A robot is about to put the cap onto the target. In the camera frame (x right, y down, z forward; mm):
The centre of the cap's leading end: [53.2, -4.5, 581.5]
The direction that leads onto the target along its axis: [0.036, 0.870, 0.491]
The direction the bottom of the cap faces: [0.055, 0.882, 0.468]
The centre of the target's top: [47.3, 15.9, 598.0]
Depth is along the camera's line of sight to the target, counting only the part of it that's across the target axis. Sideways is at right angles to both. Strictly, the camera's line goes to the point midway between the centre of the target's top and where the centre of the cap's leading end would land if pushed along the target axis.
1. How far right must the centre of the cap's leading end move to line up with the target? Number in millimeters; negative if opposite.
-7.2
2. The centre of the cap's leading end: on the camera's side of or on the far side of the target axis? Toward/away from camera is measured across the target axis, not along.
camera's side
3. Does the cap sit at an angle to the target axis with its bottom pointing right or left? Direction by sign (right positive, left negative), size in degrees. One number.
1.2
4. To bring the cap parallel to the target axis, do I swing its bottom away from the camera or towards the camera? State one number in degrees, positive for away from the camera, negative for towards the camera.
1.3
